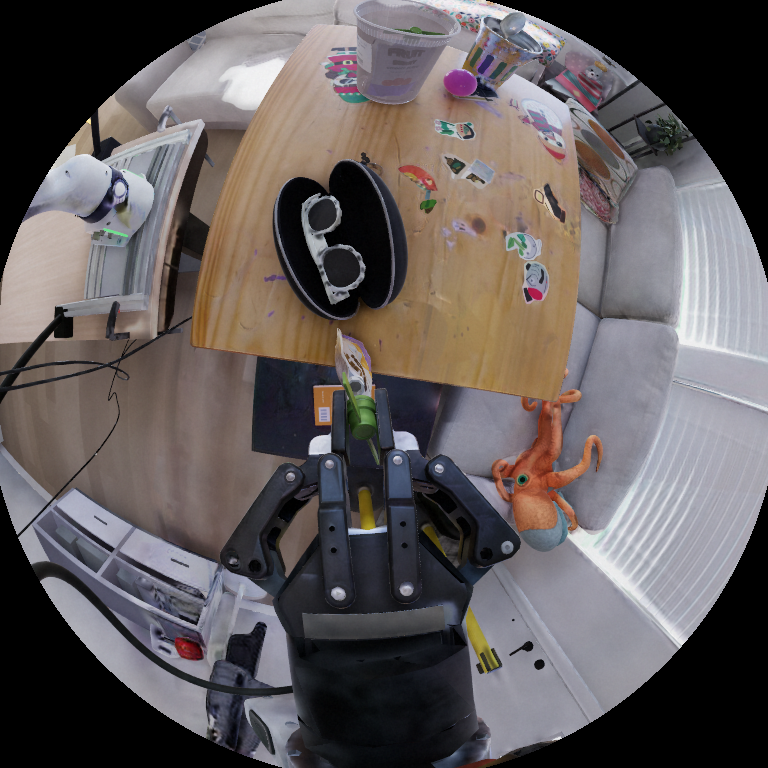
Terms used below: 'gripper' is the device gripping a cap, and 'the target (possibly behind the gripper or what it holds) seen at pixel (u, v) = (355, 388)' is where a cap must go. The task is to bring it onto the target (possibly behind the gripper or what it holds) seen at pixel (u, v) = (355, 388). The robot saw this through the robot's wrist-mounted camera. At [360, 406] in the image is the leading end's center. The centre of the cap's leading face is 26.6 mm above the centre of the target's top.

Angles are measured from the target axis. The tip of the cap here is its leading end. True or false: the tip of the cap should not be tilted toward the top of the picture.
True
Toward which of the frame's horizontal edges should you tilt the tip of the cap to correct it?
Toward the bottom edge
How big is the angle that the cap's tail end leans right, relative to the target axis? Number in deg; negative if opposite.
+2.3
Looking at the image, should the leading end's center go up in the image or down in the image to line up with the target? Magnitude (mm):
4.6 mm up
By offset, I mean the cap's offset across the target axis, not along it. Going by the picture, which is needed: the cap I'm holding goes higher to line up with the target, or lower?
higher
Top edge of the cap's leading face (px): [360, 394]
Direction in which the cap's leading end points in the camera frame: [-0.18, -0.61, 0.77]
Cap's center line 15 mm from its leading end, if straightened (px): [362, 415]
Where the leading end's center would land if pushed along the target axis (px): [357, 395]
